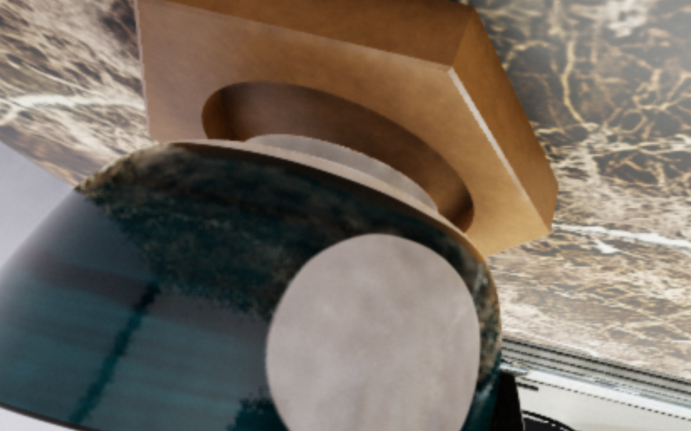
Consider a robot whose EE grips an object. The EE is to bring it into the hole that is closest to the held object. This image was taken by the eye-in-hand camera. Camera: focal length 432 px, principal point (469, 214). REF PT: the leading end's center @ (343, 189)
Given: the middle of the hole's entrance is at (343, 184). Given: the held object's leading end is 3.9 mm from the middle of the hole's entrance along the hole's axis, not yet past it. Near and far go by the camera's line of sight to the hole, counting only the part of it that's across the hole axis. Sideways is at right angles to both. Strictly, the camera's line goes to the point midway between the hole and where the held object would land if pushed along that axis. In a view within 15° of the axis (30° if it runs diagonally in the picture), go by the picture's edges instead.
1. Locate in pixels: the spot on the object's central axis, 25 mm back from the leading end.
(314, 268)
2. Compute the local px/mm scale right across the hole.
3.3
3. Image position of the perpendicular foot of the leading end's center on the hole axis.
(338, 194)
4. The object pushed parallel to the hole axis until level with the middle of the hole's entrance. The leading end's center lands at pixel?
(348, 179)
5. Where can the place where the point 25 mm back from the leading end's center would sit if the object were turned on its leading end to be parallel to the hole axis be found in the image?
(310, 265)
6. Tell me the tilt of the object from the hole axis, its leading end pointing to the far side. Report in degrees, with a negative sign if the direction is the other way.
-5
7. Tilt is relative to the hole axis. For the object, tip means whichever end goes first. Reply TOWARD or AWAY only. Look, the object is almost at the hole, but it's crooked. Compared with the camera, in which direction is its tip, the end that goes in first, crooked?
TOWARD
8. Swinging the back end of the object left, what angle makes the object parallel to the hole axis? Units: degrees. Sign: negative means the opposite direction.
3
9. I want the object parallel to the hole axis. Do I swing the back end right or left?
Left
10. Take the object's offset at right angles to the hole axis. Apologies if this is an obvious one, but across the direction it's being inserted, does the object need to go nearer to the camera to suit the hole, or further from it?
further
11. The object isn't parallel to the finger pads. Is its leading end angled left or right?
Right
